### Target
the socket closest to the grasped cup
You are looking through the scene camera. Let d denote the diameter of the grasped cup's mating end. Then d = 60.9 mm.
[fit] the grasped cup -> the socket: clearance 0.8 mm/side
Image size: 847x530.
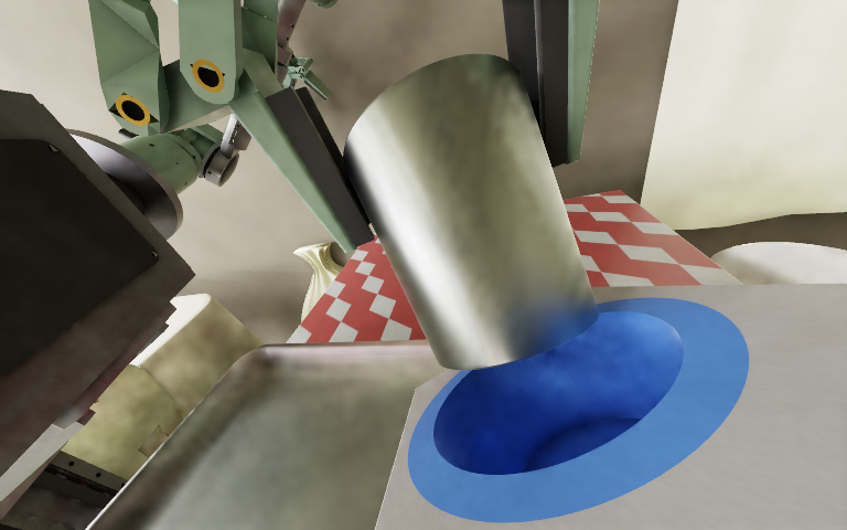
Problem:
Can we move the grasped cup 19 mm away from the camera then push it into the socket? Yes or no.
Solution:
No. That move goes the wrong way. Tilt the grasped cup's tail end 10 deg left, pivoting on its leading end. Shift the grasped cup 19 mm towards the camera. Then push it straight in.
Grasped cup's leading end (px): (510, 333)
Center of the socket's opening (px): (533, 372)
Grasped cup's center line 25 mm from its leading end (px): (483, 266)
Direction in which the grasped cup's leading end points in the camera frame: [0.36, 0.93, -0.10]
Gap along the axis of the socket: 6 mm
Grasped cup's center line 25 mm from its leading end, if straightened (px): (472, 271)
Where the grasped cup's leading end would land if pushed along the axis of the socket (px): (521, 350)
